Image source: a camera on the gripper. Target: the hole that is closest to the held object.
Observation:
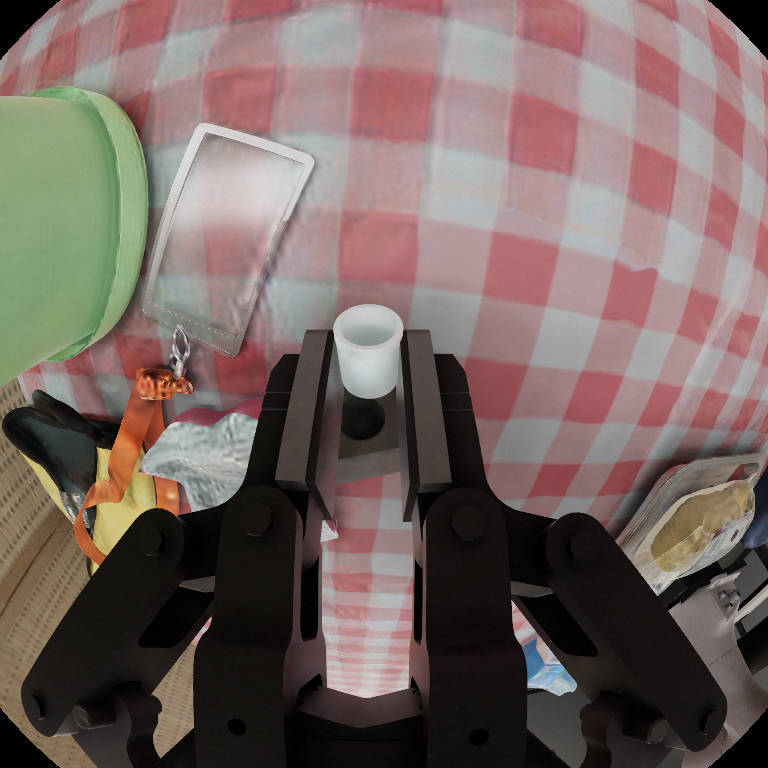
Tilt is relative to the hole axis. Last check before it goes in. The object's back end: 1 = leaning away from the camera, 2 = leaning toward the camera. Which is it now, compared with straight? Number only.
1
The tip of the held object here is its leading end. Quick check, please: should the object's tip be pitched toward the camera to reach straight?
No
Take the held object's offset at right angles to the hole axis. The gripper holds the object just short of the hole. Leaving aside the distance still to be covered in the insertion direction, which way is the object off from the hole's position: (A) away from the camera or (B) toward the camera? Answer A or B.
B
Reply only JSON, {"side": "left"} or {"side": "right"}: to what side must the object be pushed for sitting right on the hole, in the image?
{"side": "left"}
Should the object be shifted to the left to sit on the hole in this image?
Yes
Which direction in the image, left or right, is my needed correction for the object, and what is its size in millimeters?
Left, 3.6 mm
